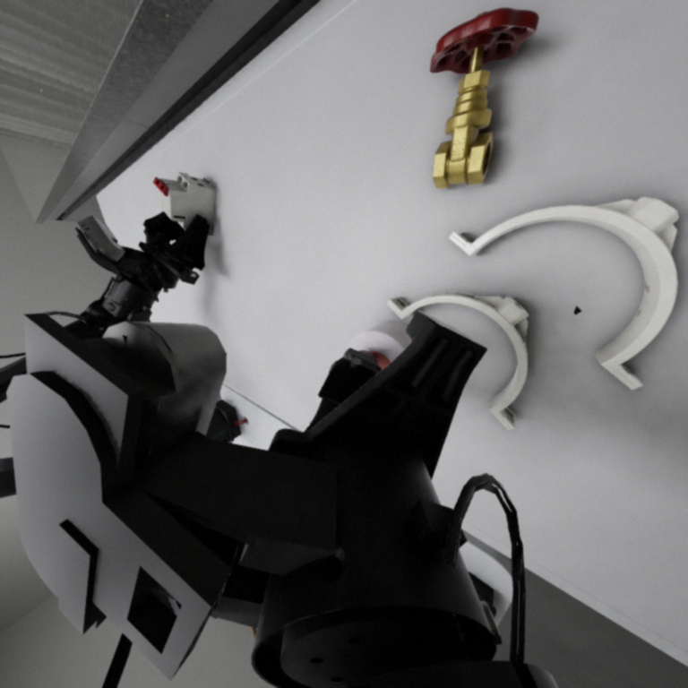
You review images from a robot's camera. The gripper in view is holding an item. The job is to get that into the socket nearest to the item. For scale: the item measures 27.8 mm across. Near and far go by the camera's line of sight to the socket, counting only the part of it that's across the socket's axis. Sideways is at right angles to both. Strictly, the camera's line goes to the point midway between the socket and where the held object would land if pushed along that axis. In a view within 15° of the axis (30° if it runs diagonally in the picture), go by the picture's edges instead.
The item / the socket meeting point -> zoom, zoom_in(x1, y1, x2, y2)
zoom_in(320, 310, 420, 410)
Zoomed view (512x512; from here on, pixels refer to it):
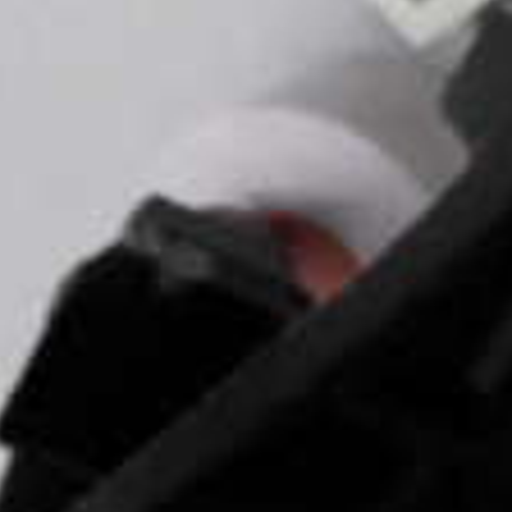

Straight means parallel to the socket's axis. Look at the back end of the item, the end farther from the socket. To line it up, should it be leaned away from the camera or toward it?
Away

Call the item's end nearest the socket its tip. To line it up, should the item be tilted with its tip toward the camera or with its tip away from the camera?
Tilt it 16.4° with its tip toward the camera.

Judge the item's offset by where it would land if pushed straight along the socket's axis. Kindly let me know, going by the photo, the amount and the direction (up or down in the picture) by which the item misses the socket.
Up, 9.7 mm

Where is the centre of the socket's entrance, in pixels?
(286, 299)

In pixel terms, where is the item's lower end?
(224, 278)

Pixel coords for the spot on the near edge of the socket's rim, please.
(343, 258)

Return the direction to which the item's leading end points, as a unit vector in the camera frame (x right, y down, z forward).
[0.41, -0.14, 0.90]

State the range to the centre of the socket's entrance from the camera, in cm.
21.9 cm

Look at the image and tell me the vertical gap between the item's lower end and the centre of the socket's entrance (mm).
10.9

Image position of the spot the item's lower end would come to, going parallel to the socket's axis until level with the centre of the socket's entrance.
(254, 257)
